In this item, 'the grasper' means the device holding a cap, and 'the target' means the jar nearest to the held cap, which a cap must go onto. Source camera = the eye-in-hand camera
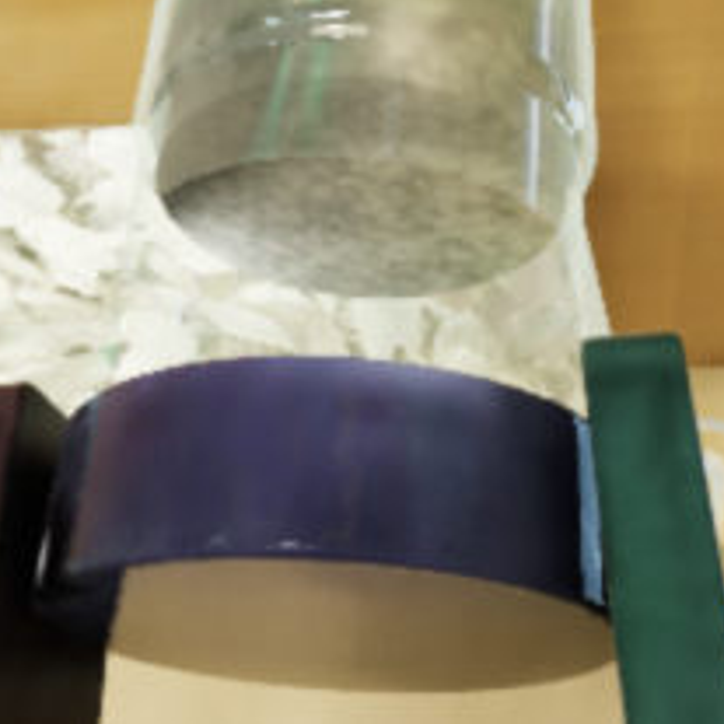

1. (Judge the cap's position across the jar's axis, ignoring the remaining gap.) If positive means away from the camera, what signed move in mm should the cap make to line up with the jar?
-3.0 mm
